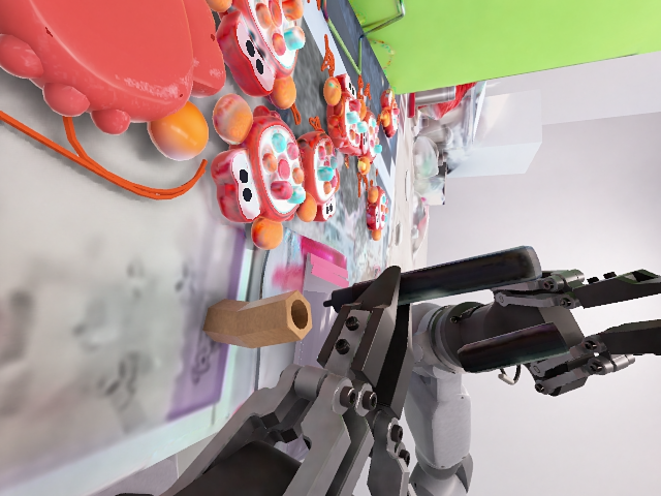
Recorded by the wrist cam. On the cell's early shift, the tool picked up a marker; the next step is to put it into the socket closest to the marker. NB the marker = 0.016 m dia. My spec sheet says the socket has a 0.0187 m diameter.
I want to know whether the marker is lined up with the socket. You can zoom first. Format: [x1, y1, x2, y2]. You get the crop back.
[170, 210, 420, 460]
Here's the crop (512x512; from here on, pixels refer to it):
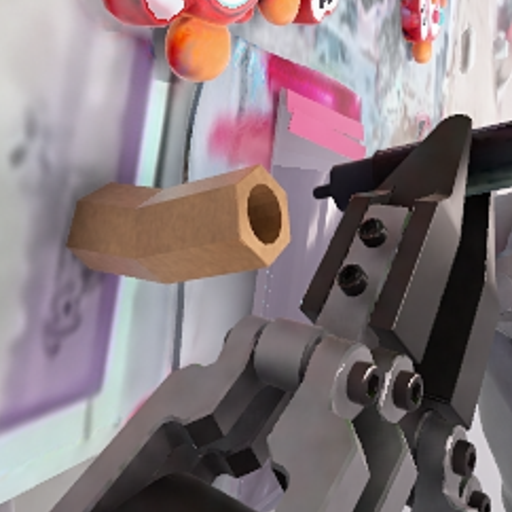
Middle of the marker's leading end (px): [313, 194]
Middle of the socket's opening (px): [265, 213]
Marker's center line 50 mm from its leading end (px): [494, 157]
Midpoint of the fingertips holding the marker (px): [471, 133]
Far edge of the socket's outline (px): [281, 209]
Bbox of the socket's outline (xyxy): [247, 183, 281, 244]
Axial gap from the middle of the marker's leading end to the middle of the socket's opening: 23.4 mm
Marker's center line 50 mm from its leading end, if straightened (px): [493, 153]
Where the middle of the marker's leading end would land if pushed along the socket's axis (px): [243, 209]

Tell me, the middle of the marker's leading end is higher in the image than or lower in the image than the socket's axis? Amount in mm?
Higher, 2.4 mm

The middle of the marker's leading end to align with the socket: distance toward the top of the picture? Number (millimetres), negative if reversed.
-2.4

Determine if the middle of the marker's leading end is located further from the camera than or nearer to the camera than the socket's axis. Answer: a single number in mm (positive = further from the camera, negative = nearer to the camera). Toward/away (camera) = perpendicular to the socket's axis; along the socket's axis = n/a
-10.6

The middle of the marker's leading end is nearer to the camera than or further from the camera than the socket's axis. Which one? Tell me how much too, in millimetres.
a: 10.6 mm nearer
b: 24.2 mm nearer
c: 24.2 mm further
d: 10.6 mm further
a
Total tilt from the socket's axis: 1°
